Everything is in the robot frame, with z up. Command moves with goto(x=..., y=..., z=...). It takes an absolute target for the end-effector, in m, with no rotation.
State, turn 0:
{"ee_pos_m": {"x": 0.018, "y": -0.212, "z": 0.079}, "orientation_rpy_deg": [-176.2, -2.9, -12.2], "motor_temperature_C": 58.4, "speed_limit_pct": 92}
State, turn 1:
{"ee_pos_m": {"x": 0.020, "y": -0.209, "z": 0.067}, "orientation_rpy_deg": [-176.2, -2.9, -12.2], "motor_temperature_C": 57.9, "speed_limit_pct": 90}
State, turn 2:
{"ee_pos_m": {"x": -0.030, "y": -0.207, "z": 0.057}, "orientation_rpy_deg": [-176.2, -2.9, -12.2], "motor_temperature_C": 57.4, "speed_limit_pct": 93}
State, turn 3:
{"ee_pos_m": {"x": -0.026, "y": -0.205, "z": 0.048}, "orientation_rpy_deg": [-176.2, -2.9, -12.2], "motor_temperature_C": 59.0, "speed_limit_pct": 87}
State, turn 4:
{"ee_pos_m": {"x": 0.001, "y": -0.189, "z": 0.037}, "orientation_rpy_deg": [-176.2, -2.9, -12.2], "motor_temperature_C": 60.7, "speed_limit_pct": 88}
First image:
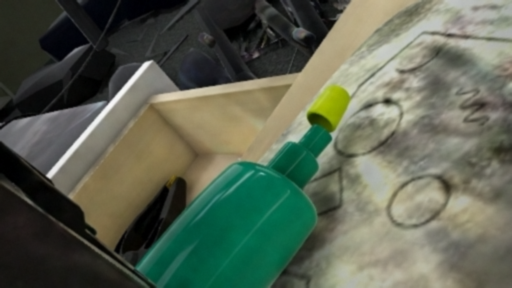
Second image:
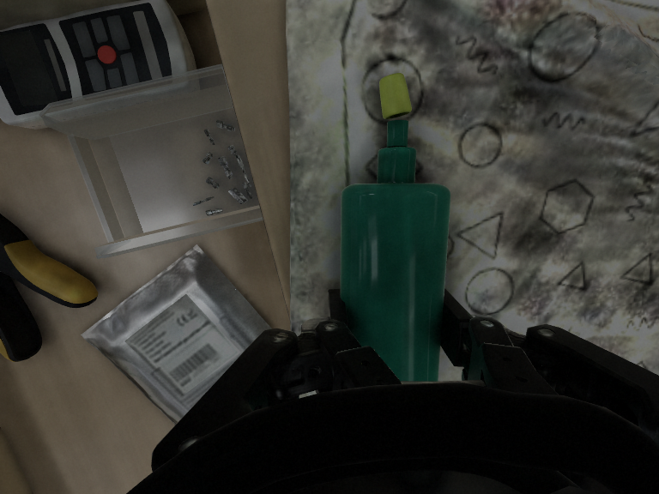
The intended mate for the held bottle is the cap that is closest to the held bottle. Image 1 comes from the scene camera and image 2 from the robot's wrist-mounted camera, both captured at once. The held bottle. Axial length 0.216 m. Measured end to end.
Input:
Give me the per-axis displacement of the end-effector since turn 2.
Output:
{"x": 0.031, "y": 0.018, "z": -0.020}
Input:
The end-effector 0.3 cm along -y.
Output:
goto(x=0.001, y=-0.192, z=0.037)
